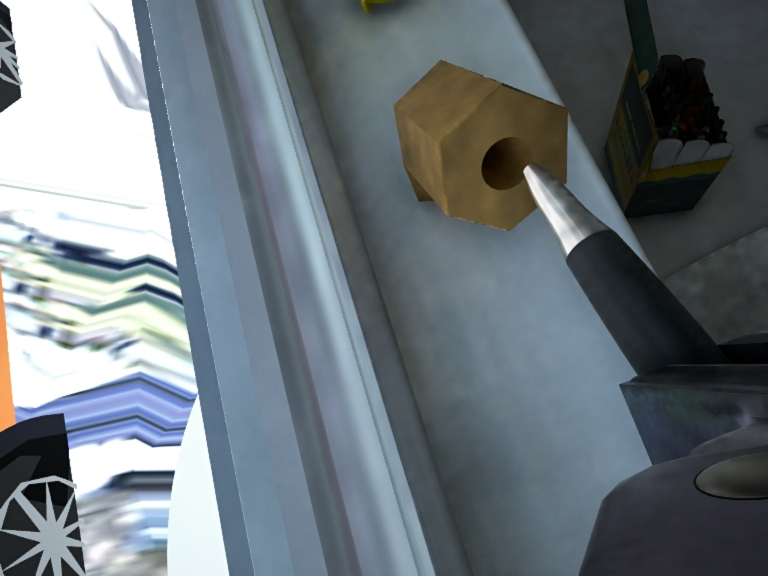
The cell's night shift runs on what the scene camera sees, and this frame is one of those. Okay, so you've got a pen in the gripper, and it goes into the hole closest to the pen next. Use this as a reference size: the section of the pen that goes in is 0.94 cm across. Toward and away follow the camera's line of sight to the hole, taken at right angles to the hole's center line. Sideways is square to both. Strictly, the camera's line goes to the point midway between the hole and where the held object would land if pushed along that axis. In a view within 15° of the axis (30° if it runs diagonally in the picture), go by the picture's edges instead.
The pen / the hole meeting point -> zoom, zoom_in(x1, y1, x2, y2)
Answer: zoom_in(420, 50, 640, 270)
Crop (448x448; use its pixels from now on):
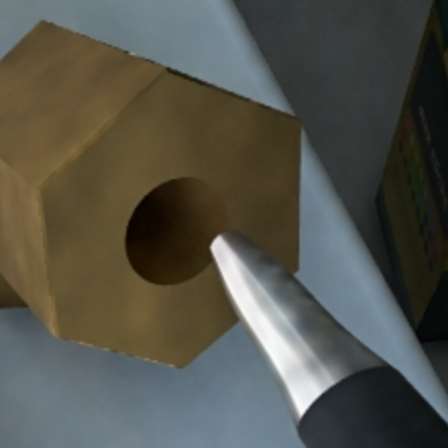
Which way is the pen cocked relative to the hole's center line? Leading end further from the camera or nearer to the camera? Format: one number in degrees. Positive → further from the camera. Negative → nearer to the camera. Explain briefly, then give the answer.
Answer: Leading end at (224, 242)
20 mm back along its center line: (327, 378)
If it were straight, that would be at (332, 313)
The difference has a component of 47.8 px further from the camera
At about 8.62 px/mm, that's 47.8 / 8.62 = 5.5 mm
Its rear end leans asin(5.5 / 20) = 16° that way, so its leading end points nearer to the camera
Answer: -16
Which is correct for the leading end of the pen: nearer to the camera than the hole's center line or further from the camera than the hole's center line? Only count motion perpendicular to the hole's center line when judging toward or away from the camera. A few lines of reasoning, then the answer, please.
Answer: Leading end at (224, 242), hole at (176, 232)
Gap along the axis ≈ 10.3 mm
Pushed straight in, it lands at (181, 214)
Its miss has a component of 7.2 px nearer to the camera
Scale that way ≈ 7.63 px/mm
Offset = 7.2 / 7.63 = 0.9 mm
Answer: Nearer
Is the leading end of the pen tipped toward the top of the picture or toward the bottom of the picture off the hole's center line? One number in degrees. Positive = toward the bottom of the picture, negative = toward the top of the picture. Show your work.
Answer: Leading end at (224, 242)
20 mm back along its center line: (327, 378)
If it were straight, that would be at (332, 313)
The difference has a component of 57.1 px toward the bottom of the picture
At about 11.84 px/mm, that's 57.1 / 11.84 = 4.8 mm
Its rear end leans asin(4.8 / 20) = 14° that way, so its leading end points toward the top of the picture
Answer: -14
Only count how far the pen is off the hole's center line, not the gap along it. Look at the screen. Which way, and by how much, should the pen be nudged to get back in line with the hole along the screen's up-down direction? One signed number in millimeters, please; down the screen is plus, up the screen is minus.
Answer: +1.9 mm
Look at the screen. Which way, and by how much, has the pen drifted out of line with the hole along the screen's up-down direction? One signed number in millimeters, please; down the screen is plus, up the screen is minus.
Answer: -1.9 mm
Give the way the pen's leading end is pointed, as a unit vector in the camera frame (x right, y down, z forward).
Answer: [-0.31, -0.76, 0.57]
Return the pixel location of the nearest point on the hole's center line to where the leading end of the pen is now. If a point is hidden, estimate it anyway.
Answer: (219, 262)
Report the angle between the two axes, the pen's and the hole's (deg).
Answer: 22
